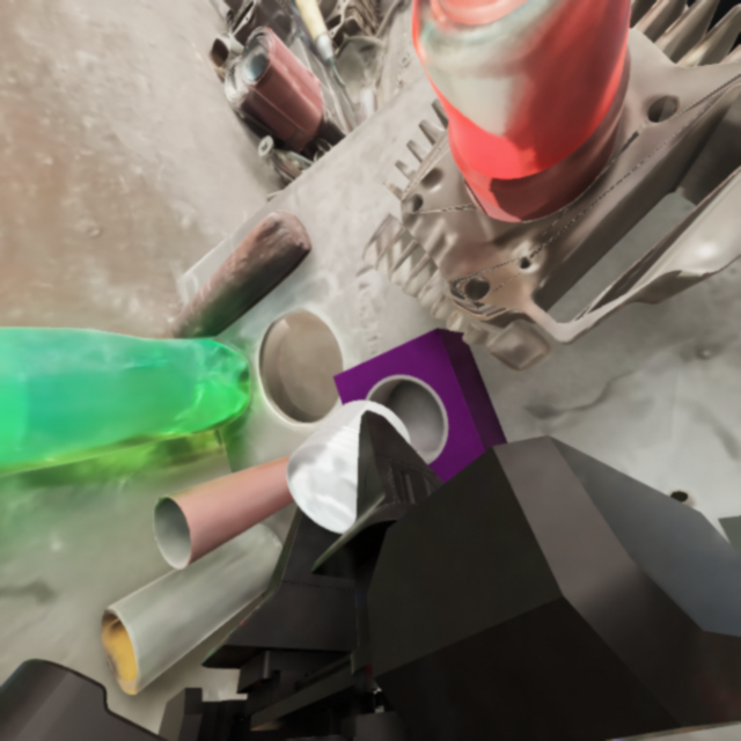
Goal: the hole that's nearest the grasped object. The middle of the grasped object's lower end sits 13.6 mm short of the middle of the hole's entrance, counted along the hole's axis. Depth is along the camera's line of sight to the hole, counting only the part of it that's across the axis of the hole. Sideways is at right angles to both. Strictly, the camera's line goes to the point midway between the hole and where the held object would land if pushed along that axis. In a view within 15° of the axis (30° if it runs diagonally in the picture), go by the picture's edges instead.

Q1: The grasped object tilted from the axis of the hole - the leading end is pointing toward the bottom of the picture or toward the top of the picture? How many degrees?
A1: 18° up

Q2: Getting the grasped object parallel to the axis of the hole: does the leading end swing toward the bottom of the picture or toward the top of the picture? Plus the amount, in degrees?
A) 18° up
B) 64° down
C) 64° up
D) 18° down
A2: D

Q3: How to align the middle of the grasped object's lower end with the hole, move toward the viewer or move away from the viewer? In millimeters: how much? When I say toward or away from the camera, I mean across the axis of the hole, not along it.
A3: 14.4 mm toward

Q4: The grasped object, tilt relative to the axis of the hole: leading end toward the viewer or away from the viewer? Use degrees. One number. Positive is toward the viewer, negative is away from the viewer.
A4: -1

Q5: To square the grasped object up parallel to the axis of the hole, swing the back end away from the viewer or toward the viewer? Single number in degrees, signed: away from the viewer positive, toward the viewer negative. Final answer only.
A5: +1
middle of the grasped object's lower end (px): [369, 439]
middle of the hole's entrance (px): [402, 422]
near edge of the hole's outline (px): [439, 405]
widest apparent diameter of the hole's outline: 88 px
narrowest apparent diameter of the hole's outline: 76 px
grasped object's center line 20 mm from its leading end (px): [353, 461]
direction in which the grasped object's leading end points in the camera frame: [0.36, -0.33, 0.88]
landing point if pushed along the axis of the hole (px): [382, 433]
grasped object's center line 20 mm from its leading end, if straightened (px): [346, 449]
